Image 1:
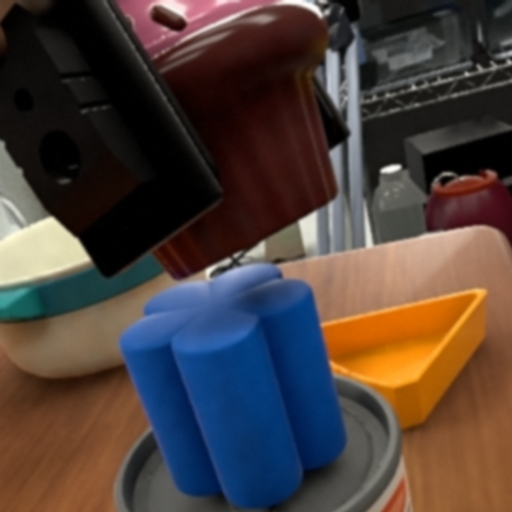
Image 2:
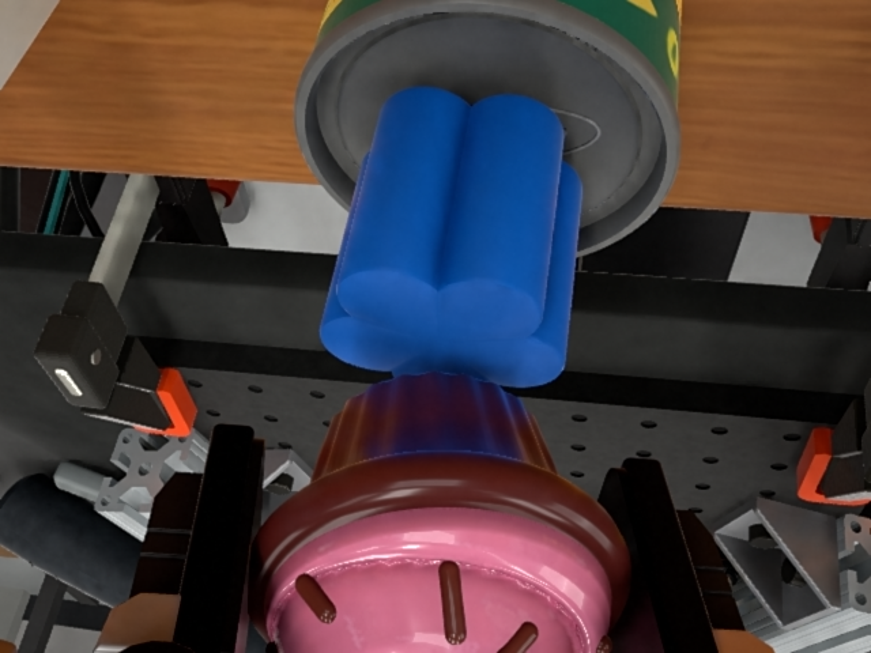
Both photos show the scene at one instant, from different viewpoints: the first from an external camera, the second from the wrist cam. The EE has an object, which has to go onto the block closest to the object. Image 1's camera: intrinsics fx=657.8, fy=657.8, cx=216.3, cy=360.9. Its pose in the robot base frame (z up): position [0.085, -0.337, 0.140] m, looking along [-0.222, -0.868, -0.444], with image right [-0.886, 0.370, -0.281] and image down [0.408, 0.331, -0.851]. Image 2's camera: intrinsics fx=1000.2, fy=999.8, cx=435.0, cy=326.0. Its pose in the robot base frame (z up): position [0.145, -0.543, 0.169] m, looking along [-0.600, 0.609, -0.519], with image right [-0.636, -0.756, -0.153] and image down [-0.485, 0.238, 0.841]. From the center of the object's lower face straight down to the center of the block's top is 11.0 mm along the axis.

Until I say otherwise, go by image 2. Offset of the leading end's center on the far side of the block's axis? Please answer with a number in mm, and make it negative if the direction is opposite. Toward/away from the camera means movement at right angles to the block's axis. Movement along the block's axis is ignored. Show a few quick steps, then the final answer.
Image 2: leading end at (432, 443), block at (439, 343)
Image 1: leading end at (256, 239), block at (212, 304)
Let g be the gap along the axis, d the offset away from image 2's camera, and s the offset to the right in image 2
s ≈ 1.5 mm
In image 2 it looks 15.4 mm out along the axis: 0.86 g + 0.5 d = 15.4
In image 1 it looks 11.0 mm across the axis (right is positive): 0.87 d + 0.48 s = 11.0
Solving: g = 11.0 mm, d = 11.8 mm
Answer: 11.8

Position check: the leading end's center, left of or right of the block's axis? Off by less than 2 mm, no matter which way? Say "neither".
neither

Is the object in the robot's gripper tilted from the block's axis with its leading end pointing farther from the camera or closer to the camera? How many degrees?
farther, 17 degrees

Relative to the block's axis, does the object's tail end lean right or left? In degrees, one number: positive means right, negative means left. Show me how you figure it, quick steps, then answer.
Leading end at (432, 443)
30 mm back along its center line: (438, 616)
If it were straight, that would be at (399, 638)
The difference has a component of 33.6 px right
At about 7.39 px/mm, that's 33.6 / 7.39 = 4.5 mm
Its tail end leans asin(4.5 / 30) = 9° that way, so its leading end points left
Answer: 9
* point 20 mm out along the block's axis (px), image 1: (180, 205)
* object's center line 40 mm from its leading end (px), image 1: (148, 26)
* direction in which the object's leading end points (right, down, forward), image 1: [0.47, 0.87, 0.17]
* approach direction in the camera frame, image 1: [0.28, 0.85, 0.44]
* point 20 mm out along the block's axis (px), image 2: (418, 465)
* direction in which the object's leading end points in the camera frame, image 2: [-0.03, -0.68, 0.74]
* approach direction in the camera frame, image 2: [0.15, -0.84, 0.52]
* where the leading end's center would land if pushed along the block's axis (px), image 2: (443, 381)
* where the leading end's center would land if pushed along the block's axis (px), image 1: (271, 294)

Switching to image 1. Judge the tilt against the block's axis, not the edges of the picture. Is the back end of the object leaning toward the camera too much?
No

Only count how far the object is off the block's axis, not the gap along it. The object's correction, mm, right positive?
-11.2 mm
